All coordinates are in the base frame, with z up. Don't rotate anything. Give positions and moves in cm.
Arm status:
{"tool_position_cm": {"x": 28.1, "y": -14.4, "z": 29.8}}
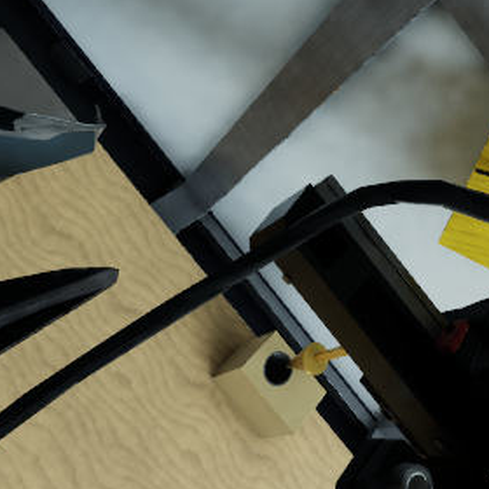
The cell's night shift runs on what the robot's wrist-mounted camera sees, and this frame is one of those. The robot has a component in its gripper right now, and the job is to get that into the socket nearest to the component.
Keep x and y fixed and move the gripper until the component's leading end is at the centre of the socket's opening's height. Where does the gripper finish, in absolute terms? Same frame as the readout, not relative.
{"x": 28.1, "y": -14.4, "z": 29.0}
